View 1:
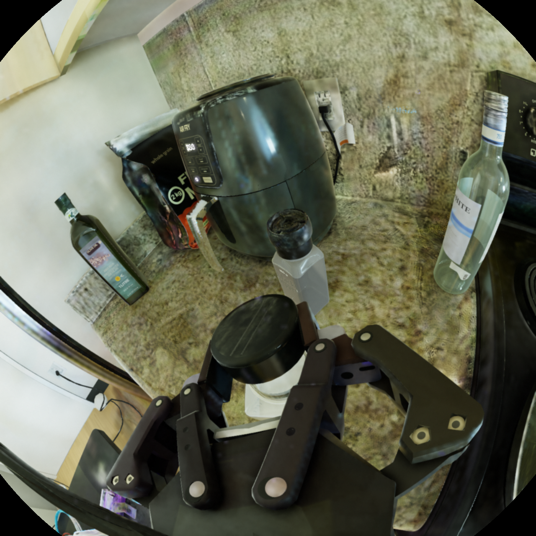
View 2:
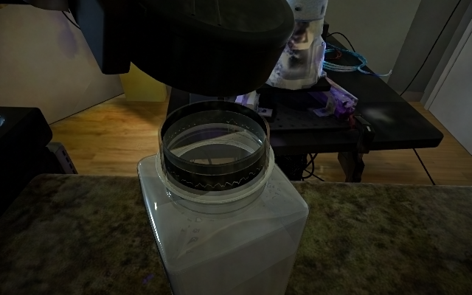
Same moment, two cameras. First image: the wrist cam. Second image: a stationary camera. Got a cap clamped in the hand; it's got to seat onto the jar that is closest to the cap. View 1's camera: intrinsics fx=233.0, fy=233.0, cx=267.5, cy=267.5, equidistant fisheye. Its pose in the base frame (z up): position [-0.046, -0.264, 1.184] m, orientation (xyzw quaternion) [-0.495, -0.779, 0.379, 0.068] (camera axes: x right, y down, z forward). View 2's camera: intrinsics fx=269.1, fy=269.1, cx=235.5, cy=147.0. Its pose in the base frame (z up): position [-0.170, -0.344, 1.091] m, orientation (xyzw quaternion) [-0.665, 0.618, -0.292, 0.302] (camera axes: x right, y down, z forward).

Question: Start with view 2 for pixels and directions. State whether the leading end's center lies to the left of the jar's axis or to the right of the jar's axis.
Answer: left
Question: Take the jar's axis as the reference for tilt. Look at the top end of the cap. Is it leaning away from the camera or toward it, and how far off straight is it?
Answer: Toward the camera, 14 degrees
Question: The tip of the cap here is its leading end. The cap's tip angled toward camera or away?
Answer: away
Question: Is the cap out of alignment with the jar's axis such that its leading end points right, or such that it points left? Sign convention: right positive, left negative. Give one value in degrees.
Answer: -17
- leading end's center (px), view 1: x=265, y=346
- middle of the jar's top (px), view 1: x=274, y=364
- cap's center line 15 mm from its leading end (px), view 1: x=254, y=329
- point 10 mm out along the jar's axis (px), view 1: x=271, y=359
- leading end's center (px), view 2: x=198, y=41
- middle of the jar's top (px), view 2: x=214, y=128
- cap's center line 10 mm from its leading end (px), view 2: x=205, y=14
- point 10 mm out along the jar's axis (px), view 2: x=213, y=108
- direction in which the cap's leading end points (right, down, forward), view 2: [-0.32, 0.58, 0.75]
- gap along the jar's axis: 37.2 mm
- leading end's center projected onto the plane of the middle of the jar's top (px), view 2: x=205, y=128
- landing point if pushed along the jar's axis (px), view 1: x=279, y=365
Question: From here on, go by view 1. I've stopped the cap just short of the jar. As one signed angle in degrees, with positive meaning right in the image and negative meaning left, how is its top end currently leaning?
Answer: -11°
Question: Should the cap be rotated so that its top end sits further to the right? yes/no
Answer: yes
